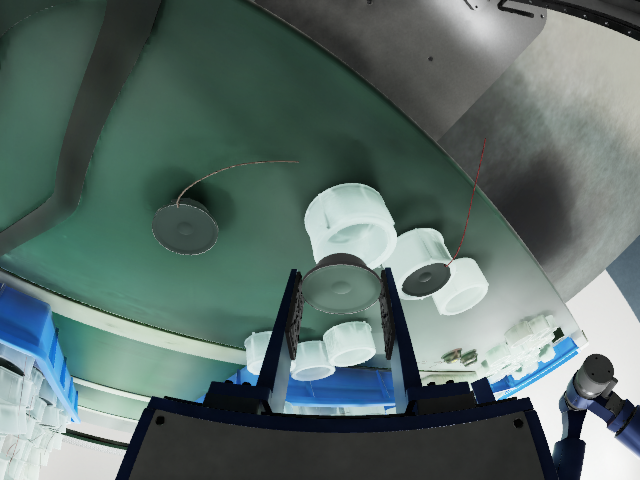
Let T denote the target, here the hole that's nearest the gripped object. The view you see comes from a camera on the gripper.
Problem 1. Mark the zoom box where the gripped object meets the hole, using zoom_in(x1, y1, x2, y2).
zoom_in(200, 180, 420, 400)
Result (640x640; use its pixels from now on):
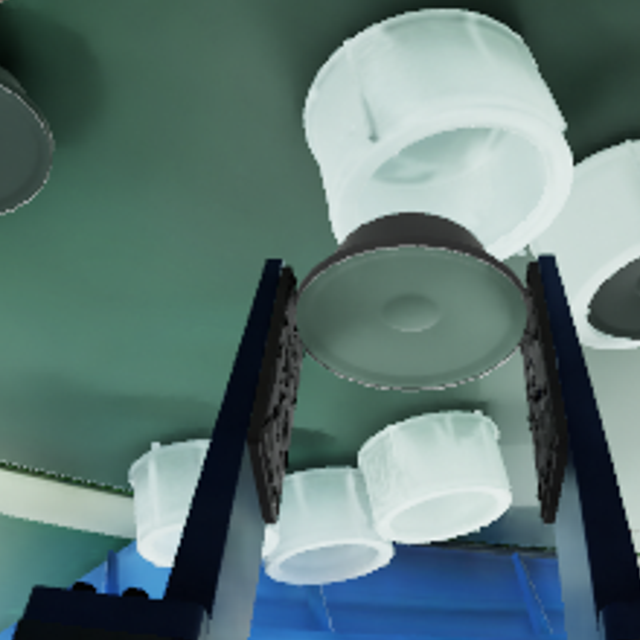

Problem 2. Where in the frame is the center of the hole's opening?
(455, 202)

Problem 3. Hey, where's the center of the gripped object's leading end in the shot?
(411, 258)

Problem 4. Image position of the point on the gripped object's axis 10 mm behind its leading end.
(411, 291)

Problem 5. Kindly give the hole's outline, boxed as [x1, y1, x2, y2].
[358, 128, 550, 266]

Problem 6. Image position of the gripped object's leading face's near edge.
(395, 208)

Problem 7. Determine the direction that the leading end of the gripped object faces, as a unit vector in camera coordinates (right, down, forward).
[0.05, -0.68, 0.74]

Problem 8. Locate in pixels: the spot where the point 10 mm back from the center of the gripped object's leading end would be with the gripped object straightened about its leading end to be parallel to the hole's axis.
(420, 292)

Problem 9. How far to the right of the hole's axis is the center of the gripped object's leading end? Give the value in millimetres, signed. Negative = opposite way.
-14

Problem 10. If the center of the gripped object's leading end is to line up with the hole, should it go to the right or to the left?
right

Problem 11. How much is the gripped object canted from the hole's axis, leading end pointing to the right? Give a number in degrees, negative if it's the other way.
10.8

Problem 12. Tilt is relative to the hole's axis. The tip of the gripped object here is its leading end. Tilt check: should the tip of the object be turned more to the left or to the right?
left

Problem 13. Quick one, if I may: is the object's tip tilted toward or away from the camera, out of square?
Away

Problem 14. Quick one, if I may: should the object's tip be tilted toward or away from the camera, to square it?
Toward

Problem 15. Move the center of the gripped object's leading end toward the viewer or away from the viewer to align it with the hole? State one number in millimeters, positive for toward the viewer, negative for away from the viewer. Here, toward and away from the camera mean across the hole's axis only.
-7

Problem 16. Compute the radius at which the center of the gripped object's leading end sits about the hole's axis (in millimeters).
16
